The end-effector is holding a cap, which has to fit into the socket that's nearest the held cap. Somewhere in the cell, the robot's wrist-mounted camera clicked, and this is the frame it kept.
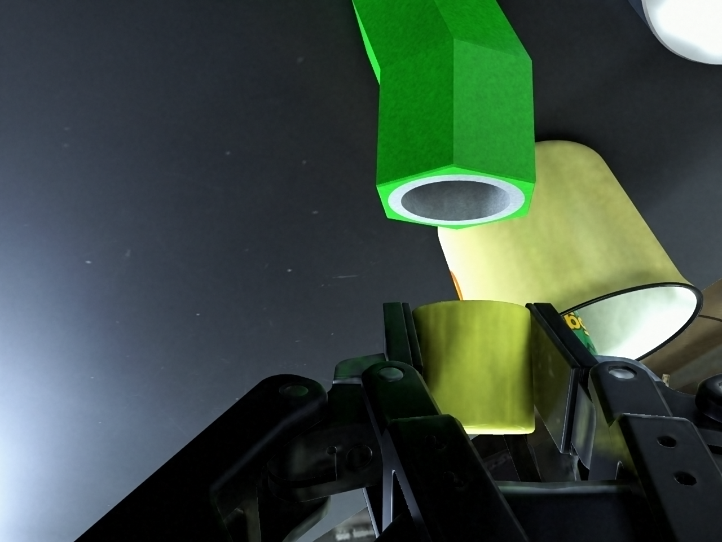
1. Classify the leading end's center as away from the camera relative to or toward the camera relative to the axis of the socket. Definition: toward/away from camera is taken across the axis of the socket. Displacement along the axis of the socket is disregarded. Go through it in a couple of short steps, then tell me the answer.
Leading end at [469, 313], socket at [455, 202]
Gap along the axis ≈ 34.3 mm
Pushed straight in, it lands at [469, 189]
Its miss has a component of 12.2 px toward the camera
Scale that way ≈ 1.35 px/mm
Offset = 12.2 / 1.35 = 9.0 mm
Answer: Toward
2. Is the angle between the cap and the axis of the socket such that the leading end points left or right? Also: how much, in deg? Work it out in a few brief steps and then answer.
Leading end at [469, 313]
20 mm back along its center line: [471, 391]
If it were straight, that would be at [470, 391]
The difference has a component of 1.3 px right
At about 4.06 px/mm, that's 1.3 / 4.06 = 0.3 mm
Its rear end leans asin(0.3 / 20) = 1° that way, so its leading end points left
Answer: Left, 1°
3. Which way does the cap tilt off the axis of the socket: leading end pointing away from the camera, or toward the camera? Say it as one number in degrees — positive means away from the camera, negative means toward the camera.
1
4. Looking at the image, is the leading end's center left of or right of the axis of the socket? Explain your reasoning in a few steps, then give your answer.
Leading end at [469, 313], socket at [455, 202]
Gap along the axis ≈ 34.3 mm
Pushed straight in, it lands at [469, 189]
Its miss has a component of 13.9 px right
Scale that way ≈ 3.62 px/mm
Offset = 13.9 / 3.62 = 3.8 mm
Answer: Right
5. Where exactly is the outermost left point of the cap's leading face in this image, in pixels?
[411, 313]
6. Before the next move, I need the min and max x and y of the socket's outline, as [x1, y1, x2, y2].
[401, 180, 511, 220]
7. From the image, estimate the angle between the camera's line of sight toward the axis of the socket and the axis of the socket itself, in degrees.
68°
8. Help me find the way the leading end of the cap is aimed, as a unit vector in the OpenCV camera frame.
[0.03, -0.96, 0.28]
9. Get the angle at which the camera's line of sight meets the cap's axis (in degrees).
78°
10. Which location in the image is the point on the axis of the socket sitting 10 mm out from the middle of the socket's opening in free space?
[455, 235]
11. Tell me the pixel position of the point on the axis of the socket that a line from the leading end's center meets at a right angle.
[455, 319]
